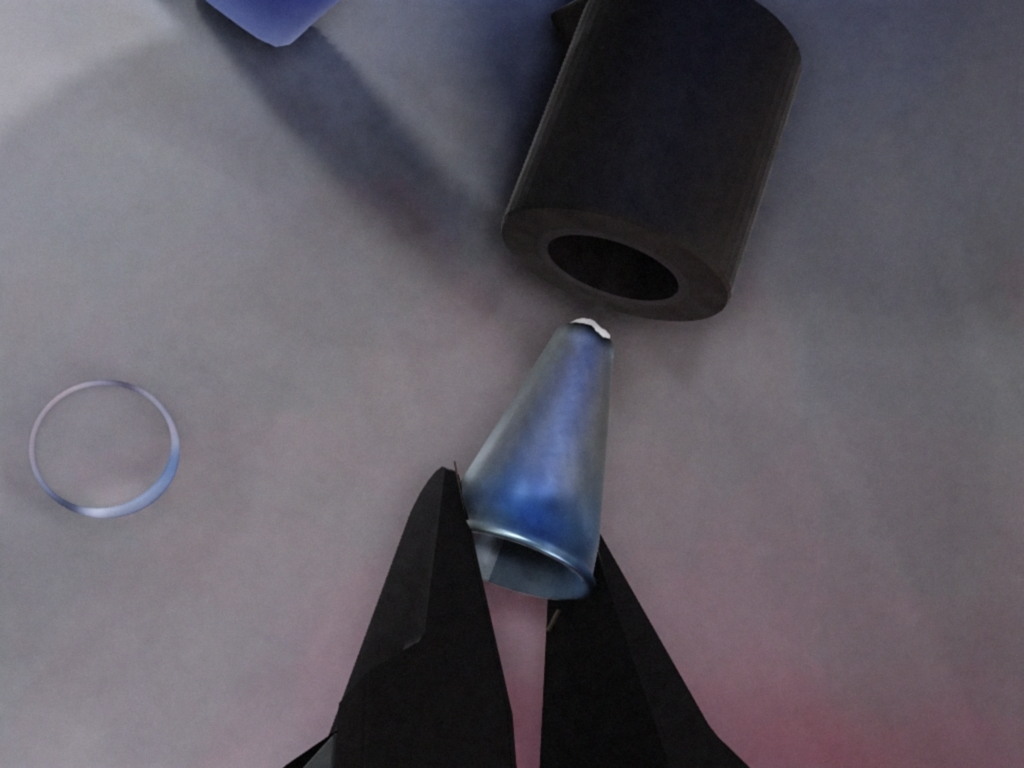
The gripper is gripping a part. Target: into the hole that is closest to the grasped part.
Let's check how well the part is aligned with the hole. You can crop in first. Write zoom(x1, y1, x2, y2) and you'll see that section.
zoom(330, 110, 940, 720)
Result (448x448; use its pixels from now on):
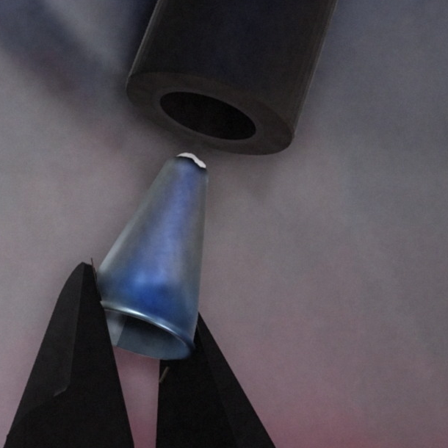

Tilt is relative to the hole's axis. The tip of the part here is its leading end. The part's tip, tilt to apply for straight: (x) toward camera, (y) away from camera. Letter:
x

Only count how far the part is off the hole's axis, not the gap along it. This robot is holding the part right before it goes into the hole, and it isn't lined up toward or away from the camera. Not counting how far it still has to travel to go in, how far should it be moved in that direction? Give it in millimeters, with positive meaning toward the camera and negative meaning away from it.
-5.8 mm

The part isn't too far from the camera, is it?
No, it isn't.

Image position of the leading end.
(191, 159)

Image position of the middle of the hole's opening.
(207, 116)

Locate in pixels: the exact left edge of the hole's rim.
(159, 100)

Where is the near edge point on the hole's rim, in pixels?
(213, 98)

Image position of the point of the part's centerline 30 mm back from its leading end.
(133, 330)

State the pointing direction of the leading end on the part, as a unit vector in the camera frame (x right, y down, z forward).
[0.31, -0.84, 0.44]

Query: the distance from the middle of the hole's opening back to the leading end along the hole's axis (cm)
1.00 cm

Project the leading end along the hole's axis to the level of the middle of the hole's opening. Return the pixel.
(210, 104)

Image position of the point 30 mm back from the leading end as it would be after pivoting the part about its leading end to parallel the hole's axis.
(128, 337)

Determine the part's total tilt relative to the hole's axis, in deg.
13 degrees
